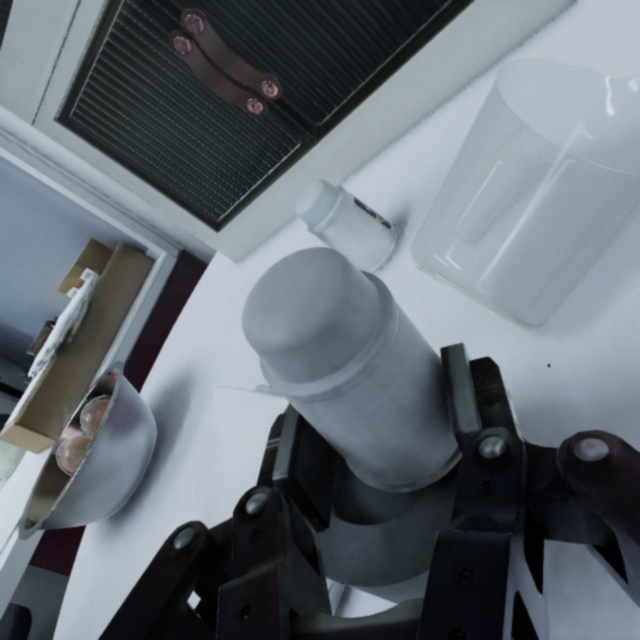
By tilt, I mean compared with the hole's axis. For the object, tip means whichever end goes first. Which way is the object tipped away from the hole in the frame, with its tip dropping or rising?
dropping
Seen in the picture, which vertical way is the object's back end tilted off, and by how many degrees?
Up, 5°
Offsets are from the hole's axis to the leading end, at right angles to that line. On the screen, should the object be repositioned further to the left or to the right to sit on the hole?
It should be repositioned further to the left.
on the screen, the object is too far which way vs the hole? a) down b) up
b
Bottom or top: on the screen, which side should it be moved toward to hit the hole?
bottom
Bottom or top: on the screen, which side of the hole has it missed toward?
top
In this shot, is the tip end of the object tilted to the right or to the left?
It's tilted to the right.
